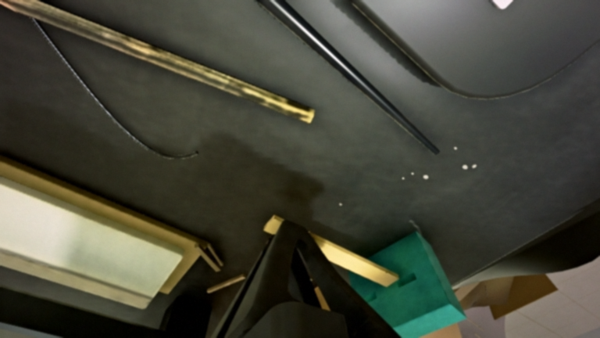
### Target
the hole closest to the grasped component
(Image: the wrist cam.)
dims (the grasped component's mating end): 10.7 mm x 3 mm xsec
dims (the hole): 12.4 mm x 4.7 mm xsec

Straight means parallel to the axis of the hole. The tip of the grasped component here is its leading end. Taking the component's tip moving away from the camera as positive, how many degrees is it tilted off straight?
-12.5°

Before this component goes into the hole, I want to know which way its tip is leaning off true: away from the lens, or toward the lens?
Toward the lens

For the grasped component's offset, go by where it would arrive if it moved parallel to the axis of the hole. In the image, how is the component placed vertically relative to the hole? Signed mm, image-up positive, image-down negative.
-5.6 mm

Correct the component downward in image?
No

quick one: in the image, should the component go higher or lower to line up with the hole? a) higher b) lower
a

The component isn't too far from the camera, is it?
Yes, it is.

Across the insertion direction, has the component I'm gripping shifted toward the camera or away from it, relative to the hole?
It has shifted away from the camera.

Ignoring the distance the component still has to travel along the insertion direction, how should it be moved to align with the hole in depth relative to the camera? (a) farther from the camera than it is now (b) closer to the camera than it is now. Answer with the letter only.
b

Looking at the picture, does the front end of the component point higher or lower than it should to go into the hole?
higher

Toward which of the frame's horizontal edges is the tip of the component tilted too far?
Toward the top edge

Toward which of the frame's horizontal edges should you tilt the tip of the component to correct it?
Toward the bottom edge
